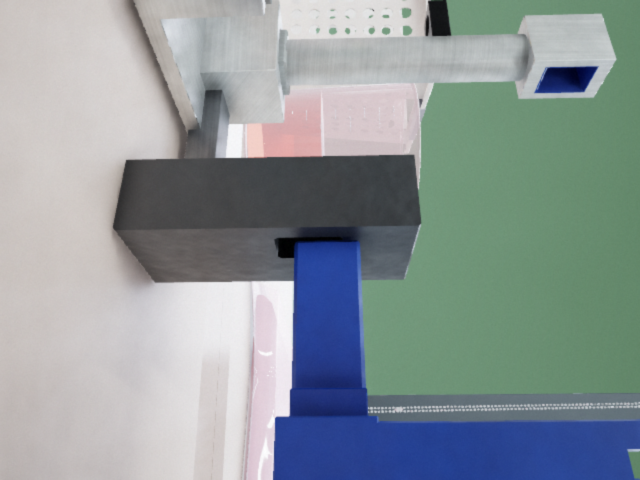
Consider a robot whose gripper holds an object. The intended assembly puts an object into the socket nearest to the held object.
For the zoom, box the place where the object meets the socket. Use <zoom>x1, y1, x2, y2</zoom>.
<zoom>110, 130, 460, 480</zoom>
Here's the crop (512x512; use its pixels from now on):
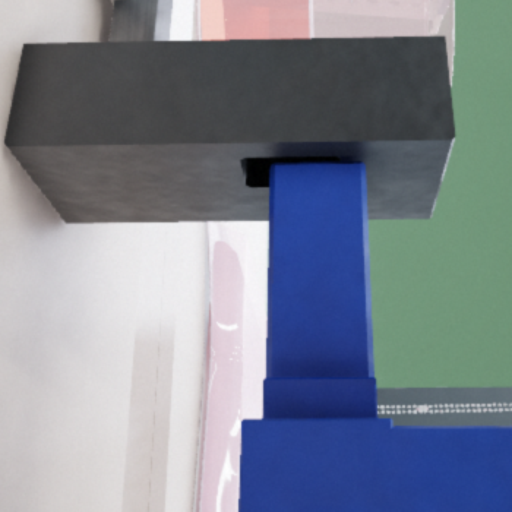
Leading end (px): (318, 173)
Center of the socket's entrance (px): (291, 172)
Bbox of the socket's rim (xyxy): [239, 156, 341, 187]
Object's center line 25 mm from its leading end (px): (319, 298)
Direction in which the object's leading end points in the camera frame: [0.00, -0.89, 0.46]
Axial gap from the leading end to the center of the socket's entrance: 1 mm
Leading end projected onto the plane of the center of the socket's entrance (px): (318, 168)
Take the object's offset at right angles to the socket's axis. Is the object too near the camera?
Yes
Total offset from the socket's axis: 5 mm
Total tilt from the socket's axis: 0°
